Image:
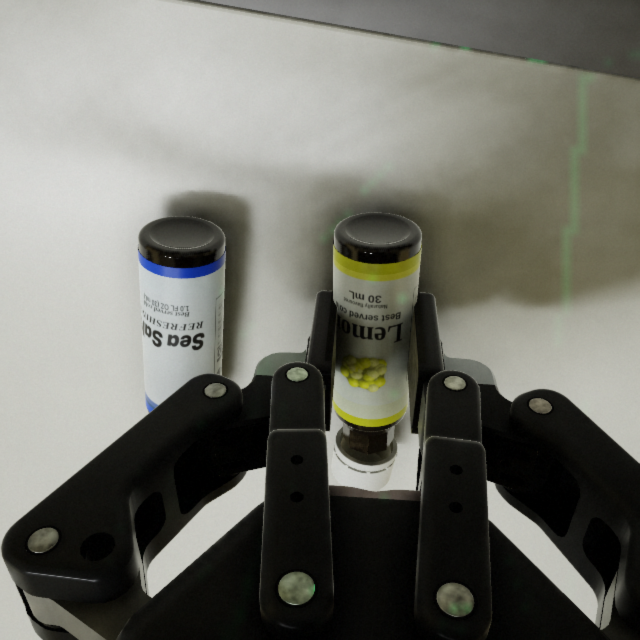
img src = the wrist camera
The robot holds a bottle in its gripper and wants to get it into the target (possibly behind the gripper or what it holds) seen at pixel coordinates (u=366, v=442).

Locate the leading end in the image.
[368, 436]
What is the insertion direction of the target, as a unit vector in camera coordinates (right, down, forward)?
[-0.11, 0.82, 0.56]
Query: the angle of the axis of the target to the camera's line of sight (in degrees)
46°
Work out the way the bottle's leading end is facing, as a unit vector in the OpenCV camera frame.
[0.01, 0.83, 0.55]
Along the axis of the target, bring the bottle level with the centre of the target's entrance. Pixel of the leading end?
[367, 441]
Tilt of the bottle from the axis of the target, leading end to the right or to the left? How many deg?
right, 7°
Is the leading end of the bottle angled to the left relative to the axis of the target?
no
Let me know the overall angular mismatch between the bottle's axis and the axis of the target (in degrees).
7°
